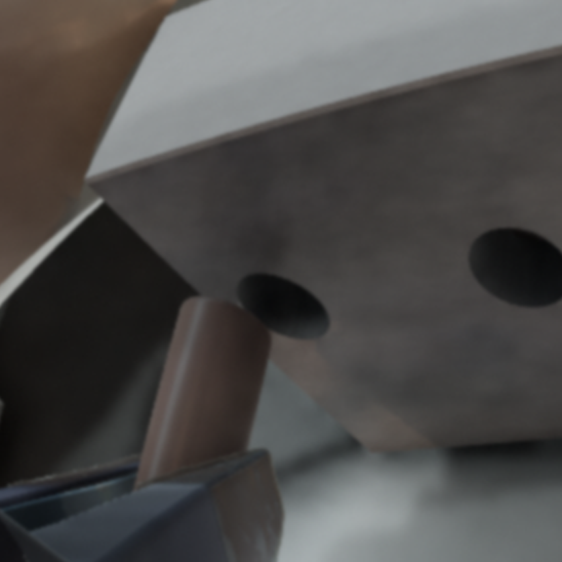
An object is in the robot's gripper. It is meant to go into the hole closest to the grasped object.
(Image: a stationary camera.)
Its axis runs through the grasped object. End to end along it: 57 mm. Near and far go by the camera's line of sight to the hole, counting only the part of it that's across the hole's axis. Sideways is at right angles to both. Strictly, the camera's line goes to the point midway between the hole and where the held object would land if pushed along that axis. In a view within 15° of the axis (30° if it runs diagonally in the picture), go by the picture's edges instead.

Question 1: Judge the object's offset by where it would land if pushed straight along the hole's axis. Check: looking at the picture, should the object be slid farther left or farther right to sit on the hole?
Farther right
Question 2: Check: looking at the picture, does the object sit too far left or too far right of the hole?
Too far left
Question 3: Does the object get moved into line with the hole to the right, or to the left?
right
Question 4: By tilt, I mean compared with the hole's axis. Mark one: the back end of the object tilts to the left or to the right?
right
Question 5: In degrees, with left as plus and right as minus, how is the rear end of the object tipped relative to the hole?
-2°
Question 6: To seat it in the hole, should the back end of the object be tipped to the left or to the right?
left
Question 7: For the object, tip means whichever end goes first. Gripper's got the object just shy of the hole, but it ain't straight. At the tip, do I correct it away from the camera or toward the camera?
Away
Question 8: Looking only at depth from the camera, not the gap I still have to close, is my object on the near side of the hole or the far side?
It's on the near side.
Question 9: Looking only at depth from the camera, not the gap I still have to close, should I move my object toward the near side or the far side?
Toward the far side.
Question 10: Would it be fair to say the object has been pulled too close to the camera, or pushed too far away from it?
pulled
